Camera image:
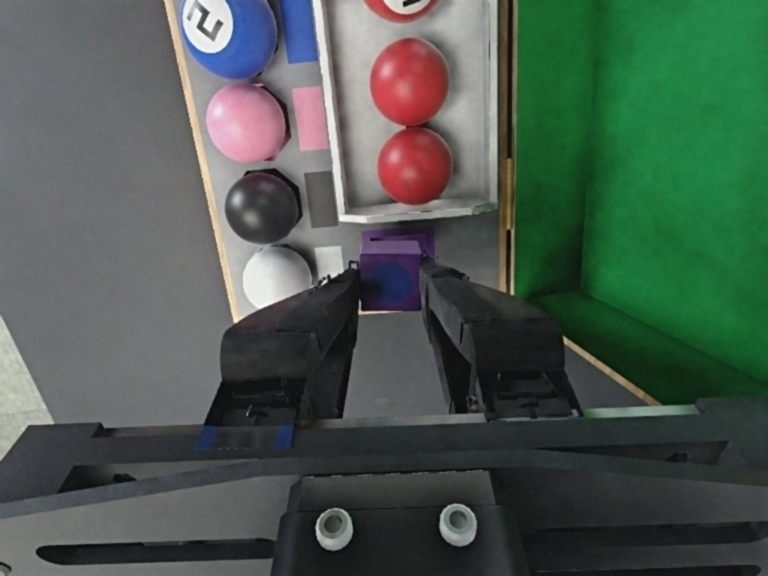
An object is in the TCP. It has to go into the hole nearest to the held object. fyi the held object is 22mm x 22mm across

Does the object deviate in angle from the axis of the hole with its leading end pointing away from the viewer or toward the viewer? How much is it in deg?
away, 1°
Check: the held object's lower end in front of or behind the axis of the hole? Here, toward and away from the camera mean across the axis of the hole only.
in front
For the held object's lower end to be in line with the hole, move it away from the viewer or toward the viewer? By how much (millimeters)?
away, 4.4 mm
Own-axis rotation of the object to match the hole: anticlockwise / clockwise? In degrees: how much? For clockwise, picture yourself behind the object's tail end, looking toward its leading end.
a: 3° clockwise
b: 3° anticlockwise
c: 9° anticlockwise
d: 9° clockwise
b
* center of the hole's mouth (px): [399, 262]
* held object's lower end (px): [390, 267]
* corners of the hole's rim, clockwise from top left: [369, 237], [426, 234], [428, 287], [374, 290]
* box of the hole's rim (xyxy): [369, 234, 428, 290]
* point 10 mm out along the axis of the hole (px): [400, 269]
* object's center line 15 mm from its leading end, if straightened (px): [389, 278]
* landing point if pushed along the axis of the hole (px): [390, 253]
